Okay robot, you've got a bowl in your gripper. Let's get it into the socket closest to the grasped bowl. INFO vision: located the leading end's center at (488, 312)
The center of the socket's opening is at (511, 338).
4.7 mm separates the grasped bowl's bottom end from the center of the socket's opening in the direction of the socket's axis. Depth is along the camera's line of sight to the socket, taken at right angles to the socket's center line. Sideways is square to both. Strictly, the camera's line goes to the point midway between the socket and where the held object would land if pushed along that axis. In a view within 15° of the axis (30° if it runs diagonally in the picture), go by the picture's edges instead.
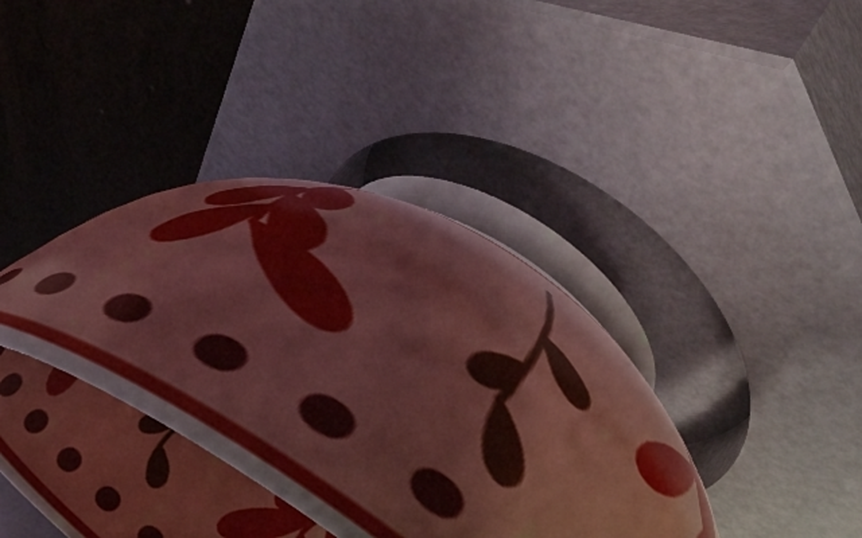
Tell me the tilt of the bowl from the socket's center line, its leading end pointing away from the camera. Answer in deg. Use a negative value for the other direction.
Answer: -6.5

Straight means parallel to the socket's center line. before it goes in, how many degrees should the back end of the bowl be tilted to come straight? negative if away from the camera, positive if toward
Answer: +6.5°

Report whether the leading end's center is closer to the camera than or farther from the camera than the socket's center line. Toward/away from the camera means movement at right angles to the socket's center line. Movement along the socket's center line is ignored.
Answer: Closer

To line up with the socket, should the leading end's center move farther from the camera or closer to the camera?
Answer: Farther
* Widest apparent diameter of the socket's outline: 493 px
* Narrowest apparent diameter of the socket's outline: 291 px
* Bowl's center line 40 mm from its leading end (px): (343, 522)
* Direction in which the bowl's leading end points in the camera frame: [0.52, -0.69, 0.50]
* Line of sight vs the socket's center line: 54.2°
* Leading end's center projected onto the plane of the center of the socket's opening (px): (503, 293)
